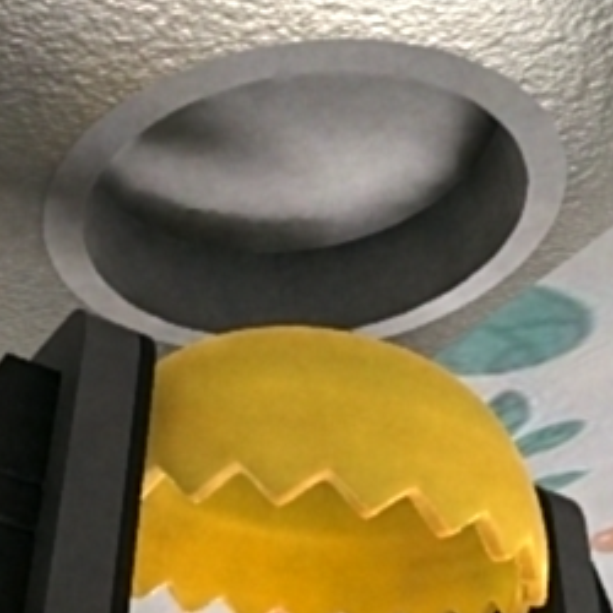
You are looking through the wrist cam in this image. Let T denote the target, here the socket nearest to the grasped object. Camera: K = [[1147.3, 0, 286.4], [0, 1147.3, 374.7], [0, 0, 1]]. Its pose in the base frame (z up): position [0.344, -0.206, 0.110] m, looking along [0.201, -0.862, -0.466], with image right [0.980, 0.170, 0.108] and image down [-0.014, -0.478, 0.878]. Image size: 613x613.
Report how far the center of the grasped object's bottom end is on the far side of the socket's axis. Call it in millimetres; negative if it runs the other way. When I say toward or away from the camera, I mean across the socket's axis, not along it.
5.3

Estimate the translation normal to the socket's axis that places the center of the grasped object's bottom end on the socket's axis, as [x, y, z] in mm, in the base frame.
[-0.5, 5.4, 0.0]

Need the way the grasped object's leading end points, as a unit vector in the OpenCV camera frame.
[0.12, -0.90, 0.43]

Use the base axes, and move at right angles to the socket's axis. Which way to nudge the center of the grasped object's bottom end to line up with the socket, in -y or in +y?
+y

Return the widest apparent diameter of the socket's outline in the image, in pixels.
447 px

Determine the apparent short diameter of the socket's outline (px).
262 px

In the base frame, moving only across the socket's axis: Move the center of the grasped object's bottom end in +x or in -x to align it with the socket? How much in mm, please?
-x, 0.5 mm

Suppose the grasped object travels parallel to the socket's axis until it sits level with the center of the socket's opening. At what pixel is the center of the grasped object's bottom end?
(302, 256)

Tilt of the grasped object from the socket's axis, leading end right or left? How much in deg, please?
right, 13°

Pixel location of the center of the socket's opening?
(307, 227)

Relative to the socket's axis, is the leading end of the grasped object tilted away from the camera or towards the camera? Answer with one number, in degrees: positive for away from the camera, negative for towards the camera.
-1

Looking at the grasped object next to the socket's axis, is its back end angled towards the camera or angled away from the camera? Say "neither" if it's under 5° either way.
neither

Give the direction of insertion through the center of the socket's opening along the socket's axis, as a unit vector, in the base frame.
[0.00, 0.00, -1.00]

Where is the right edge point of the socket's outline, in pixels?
(527, 195)

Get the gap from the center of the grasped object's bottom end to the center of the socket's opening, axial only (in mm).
15.6 mm

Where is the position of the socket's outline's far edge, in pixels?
(321, 335)

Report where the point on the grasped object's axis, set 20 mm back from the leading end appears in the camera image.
(297, 566)
